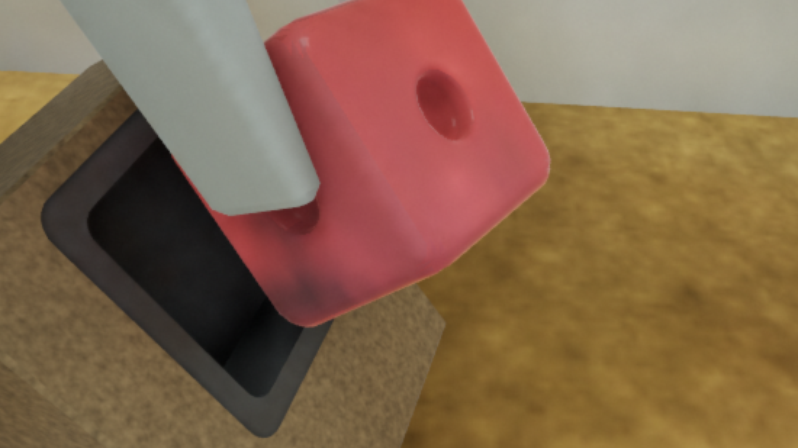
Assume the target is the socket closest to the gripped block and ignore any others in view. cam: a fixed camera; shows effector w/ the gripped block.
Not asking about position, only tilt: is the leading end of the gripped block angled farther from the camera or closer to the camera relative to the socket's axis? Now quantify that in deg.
Farther, 11.4°
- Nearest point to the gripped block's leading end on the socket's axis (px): [292, 218]
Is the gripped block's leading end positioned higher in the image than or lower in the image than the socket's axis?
Higher
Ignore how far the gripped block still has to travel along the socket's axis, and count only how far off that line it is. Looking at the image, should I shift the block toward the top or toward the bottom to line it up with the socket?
Shift it toward the bottom of the image.
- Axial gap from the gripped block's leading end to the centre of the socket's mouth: 11.7 mm
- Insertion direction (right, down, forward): [-0.87, 0.23, 0.44]
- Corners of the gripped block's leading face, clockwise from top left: [150, 137], [310, 69], [417, 238], [288, 338]
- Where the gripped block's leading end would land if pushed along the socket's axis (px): [244, 214]
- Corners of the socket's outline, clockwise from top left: [211, 78], [346, 248], [261, 406], [77, 224]
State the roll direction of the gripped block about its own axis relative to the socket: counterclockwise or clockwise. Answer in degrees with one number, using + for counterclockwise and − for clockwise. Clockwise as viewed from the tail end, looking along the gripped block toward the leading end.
-17.7
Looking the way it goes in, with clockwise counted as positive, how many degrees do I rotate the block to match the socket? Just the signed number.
-17.7
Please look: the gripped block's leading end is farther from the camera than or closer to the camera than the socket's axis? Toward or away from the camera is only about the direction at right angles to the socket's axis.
Farther
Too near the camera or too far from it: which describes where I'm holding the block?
Too far from it.
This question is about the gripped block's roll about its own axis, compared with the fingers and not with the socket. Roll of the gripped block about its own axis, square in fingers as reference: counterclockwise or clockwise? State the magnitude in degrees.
Clockwise, 2.4°
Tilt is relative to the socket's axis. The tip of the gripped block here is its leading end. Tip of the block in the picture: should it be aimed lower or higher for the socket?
higher
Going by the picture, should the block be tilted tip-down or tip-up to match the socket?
tip-up
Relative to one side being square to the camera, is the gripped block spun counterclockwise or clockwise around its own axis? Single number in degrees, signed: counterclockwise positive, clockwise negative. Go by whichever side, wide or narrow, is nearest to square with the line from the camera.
-0.8
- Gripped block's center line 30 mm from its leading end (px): [431, 114]
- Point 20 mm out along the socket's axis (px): [335, 203]
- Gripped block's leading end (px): [300, 194]
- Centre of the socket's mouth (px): [236, 238]
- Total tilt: 13.5°
